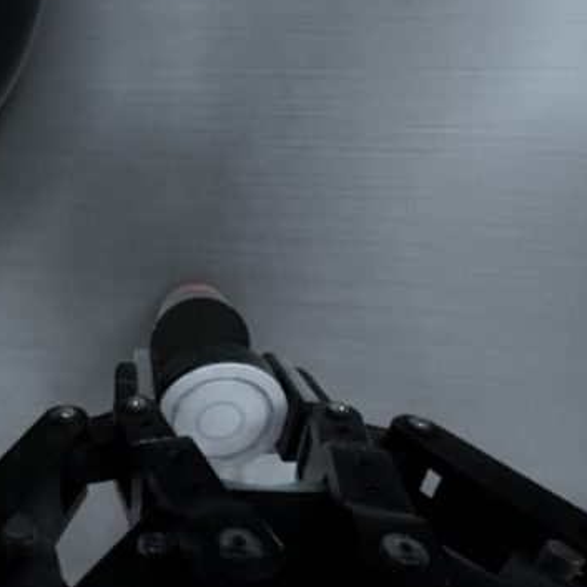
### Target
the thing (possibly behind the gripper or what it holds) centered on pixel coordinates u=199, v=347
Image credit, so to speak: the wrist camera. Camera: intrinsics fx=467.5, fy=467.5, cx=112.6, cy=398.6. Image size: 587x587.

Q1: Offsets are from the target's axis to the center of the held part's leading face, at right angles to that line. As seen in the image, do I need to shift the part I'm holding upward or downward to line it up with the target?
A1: upward

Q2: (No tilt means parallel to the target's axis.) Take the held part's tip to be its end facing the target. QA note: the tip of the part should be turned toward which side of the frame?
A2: Right

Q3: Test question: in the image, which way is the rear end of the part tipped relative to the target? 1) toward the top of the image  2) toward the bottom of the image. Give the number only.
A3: 2

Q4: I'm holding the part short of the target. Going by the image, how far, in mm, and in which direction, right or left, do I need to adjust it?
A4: 3.3 mm, left

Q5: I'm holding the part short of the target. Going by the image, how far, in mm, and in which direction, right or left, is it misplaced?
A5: 3.3 mm, right

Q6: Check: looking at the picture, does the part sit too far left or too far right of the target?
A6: Too far right
